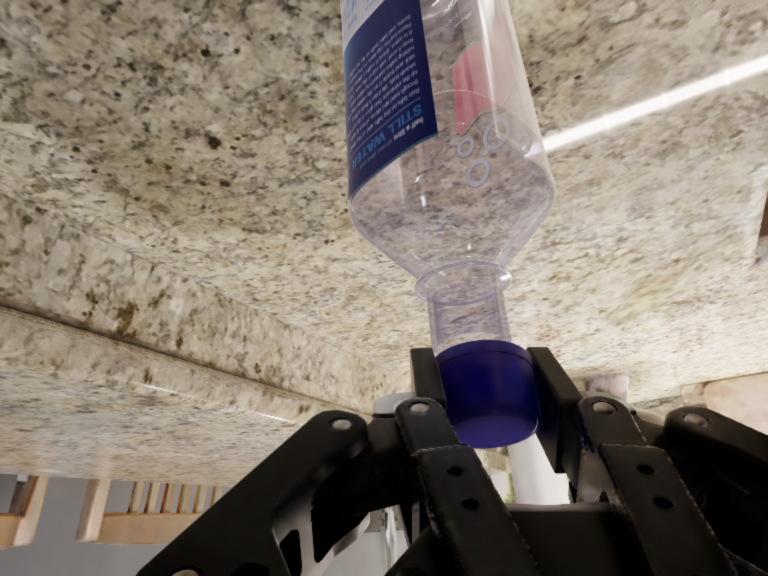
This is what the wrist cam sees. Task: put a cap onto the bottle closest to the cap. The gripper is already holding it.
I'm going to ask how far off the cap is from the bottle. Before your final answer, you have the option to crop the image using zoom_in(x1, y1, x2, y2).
zoom_in(400, 310, 570, 480)
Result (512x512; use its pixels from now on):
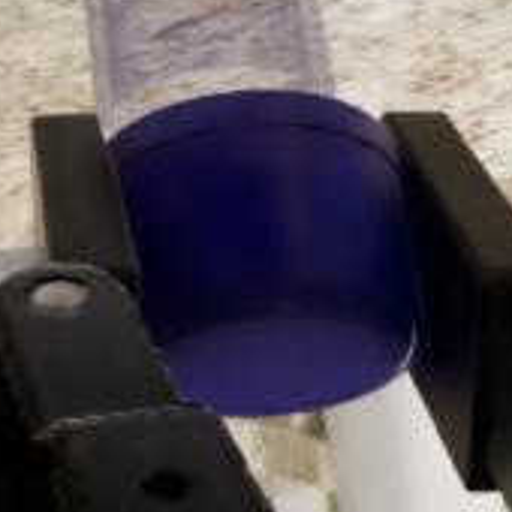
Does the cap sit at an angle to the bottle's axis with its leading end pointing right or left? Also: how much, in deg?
0 deg
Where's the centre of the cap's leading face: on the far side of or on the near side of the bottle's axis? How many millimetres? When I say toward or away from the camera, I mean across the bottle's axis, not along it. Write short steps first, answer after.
Leading end at (240, 166), bottle at (215, 104)
Gap along the axis ≈ 6.4 mm
Pushed straight on, it lands at (231, 107)
Its miss has a component of 5.0 px to the far side
Scale that way ≈ 3.02 px/mm
Offset = 5.0 / 3.02 = 1.7 mm
Answer: 1.7 mm to the far side
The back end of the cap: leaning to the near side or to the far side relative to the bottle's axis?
Near side
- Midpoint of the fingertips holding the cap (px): (229, 193)
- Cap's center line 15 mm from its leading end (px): (259, 301)
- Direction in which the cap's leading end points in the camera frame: [-0.01, -0.80, 0.60]
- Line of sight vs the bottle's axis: 72 deg
